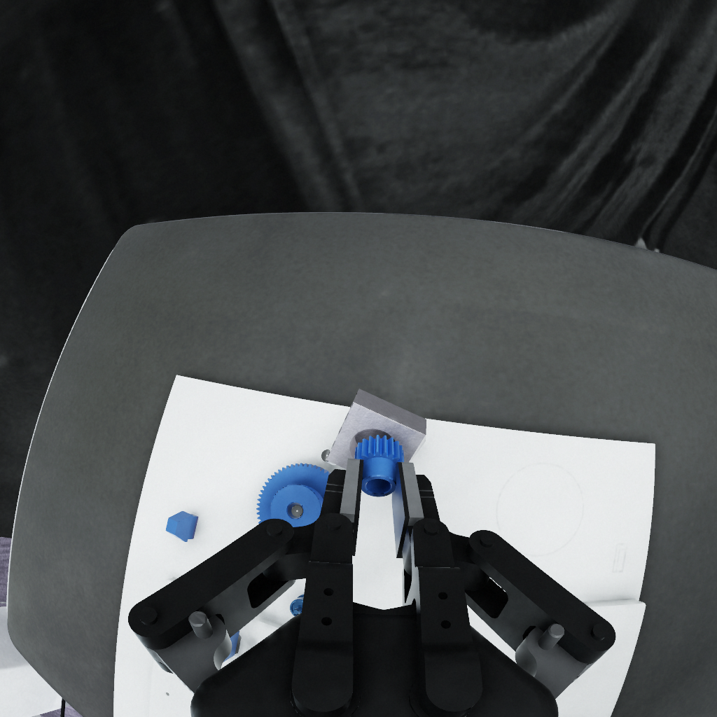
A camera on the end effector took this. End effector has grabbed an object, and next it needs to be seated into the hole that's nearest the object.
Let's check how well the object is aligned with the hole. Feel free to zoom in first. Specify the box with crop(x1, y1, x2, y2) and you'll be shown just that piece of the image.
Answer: crop(330, 400, 440, 510)
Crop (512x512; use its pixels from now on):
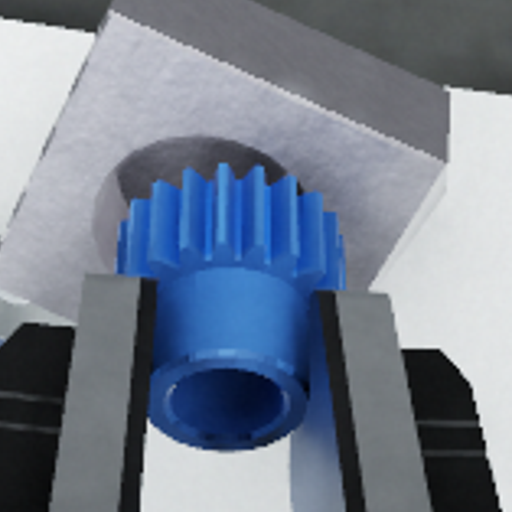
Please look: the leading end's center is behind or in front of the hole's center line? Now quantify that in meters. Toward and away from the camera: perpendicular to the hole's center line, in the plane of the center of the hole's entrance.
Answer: 0.0025 m in front
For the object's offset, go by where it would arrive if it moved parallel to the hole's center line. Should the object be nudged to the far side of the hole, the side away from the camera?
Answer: Yes
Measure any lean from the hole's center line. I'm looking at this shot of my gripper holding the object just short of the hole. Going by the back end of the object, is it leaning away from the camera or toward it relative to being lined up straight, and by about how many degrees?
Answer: Away from the camera, 12°
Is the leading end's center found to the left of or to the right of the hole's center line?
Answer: Right
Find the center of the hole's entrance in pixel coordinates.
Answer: x=204, y=233
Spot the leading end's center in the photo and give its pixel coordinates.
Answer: x=230, y=242
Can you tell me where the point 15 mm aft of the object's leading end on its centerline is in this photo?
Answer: x=228, y=359
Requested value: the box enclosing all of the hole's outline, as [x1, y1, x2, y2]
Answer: [92, 136, 319, 324]
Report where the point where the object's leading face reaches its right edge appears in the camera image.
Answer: x=340, y=255
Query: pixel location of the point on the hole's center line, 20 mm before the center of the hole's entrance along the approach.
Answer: x=173, y=351
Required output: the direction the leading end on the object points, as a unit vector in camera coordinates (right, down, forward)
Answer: [0.05, -0.53, 0.84]
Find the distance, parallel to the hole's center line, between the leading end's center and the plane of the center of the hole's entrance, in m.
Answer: 0.0041 m
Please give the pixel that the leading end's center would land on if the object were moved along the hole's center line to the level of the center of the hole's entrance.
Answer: x=235, y=220
